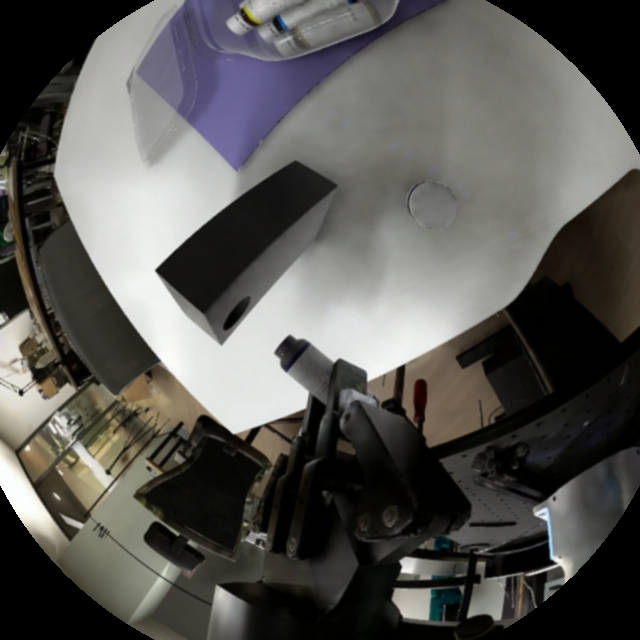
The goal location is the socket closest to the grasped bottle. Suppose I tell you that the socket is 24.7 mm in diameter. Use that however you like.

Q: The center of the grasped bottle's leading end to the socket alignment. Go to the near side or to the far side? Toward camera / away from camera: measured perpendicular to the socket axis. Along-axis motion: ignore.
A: near side

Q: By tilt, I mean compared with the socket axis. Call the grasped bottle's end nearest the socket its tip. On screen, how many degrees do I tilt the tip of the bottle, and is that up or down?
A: 4°, down

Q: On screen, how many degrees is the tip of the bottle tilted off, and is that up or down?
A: 4°, up

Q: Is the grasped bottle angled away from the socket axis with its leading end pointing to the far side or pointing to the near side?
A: far side

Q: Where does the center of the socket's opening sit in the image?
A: (237, 313)

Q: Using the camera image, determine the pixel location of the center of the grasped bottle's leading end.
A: (282, 344)

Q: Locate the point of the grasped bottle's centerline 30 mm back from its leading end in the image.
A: (319, 375)

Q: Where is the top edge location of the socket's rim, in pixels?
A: (250, 296)

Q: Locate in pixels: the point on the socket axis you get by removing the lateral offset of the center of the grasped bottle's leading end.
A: (279, 346)

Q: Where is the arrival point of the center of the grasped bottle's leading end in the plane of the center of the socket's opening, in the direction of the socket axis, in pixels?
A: (243, 314)
